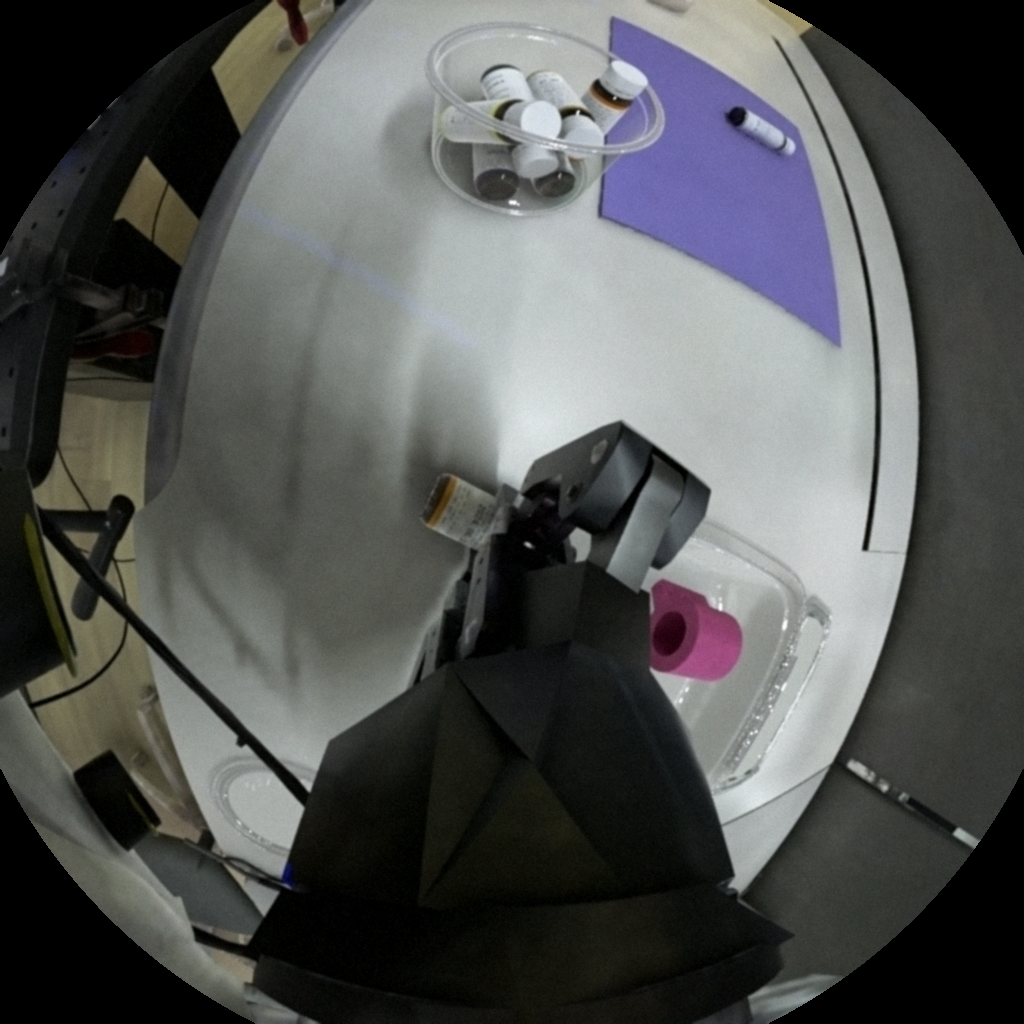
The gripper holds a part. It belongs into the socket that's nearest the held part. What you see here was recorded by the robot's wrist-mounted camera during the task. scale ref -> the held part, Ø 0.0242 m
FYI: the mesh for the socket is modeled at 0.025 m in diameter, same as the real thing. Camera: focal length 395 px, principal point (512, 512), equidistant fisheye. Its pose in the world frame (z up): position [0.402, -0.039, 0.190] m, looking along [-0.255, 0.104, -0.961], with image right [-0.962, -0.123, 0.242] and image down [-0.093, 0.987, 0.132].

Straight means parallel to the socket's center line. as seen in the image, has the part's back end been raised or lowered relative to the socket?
it's been raised.
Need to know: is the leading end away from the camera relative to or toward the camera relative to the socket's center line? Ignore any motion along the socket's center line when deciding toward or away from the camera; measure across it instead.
away
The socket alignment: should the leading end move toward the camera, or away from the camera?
toward
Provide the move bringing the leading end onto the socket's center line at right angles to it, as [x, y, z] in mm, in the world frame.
[4.2, 14.1, 11.1]
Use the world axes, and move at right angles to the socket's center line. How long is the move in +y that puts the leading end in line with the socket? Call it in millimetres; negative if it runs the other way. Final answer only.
+14.1
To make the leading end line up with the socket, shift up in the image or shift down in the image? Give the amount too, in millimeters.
down, 16.3 mm
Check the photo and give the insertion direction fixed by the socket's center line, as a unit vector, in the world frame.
[-0.96, 0.28, 0.00]
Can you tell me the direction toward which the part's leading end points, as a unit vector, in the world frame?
[-0.93, 0.36, 0.00]
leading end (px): (565, 563)
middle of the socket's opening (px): (668, 633)
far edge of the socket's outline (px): (654, 628)
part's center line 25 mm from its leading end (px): (520, 540)
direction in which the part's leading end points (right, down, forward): [0.85, 0.44, 0.27]
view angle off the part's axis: 64°
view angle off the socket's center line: 47°
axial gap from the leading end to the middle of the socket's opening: 69.4 mm
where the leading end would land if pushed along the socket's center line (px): (668, 601)
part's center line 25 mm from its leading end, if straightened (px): (518, 545)
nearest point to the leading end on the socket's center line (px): (560, 599)
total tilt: 5°
